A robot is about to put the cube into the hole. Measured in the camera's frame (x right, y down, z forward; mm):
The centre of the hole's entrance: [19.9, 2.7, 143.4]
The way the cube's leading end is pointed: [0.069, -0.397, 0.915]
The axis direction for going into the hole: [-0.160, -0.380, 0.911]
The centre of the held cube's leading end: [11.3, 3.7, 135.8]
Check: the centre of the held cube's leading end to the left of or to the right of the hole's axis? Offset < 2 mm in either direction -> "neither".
Left
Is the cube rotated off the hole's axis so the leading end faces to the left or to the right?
Right
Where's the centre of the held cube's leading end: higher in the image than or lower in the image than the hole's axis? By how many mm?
1.9 mm higher
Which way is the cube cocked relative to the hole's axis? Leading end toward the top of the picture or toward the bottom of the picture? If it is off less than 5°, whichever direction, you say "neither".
neither
